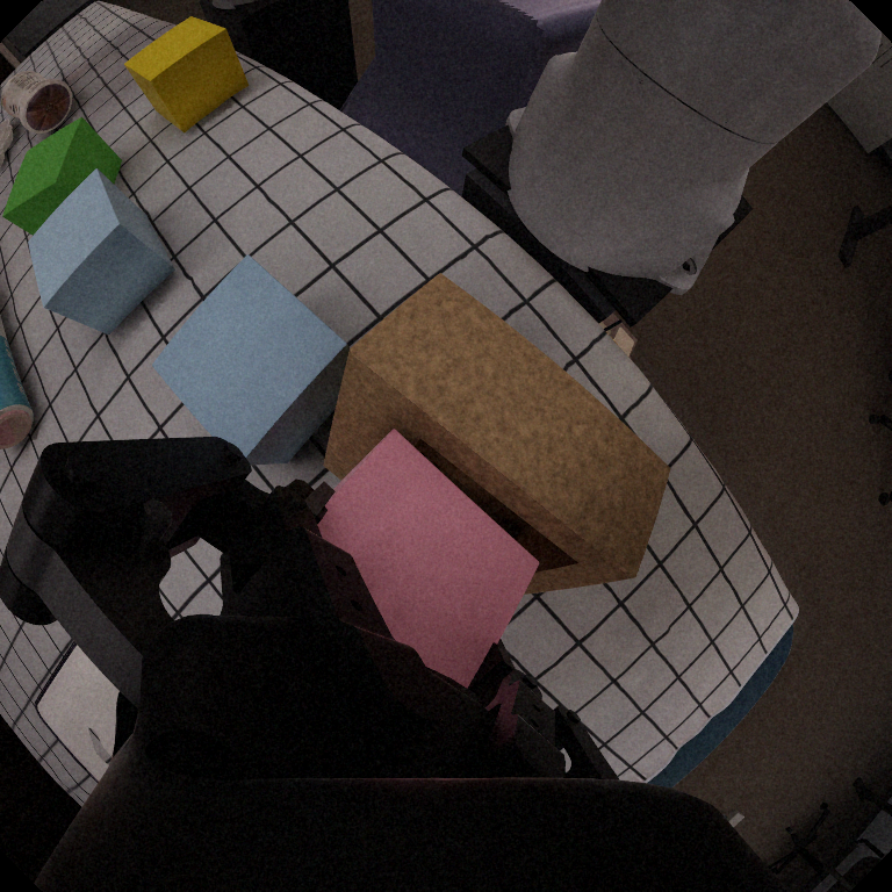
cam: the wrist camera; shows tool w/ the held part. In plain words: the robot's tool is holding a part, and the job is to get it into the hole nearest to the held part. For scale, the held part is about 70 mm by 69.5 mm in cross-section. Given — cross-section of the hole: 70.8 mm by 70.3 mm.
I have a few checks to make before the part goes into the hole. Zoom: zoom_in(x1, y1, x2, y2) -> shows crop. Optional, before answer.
zoom_in(220, 310, 660, 750)
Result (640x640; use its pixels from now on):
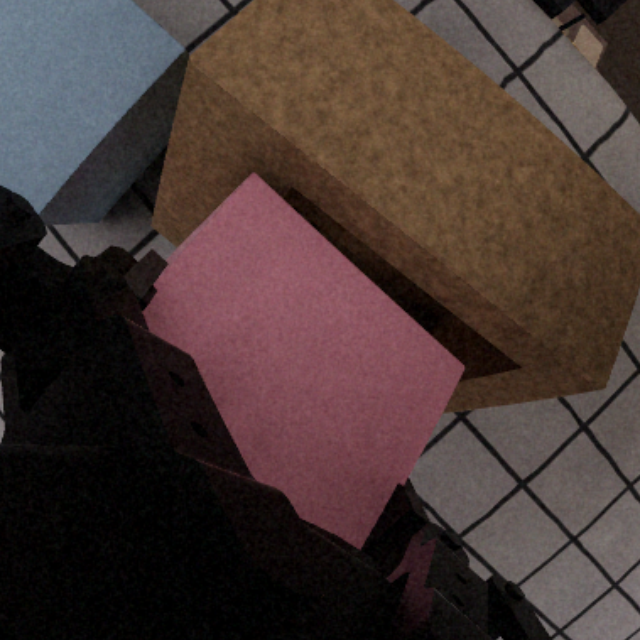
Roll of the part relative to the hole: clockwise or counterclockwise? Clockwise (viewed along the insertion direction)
clockwise
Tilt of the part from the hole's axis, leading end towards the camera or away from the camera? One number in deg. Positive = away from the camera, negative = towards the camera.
4.8
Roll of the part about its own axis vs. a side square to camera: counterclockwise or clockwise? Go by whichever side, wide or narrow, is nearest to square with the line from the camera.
clockwise
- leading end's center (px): (300, 303)
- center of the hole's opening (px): (353, 312)
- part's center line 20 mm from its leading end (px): (260, 359)
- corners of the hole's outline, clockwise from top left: (287, 182), (522, 367), (395, 393), (228, 266)
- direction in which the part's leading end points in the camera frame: [0.50, -0.65, 0.57]
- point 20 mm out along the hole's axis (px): (314, 370)
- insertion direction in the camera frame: [0.52, -0.69, 0.50]
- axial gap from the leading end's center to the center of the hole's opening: 5.8 mm
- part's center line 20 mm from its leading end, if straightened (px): (259, 361)
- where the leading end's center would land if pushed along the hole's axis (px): (312, 288)
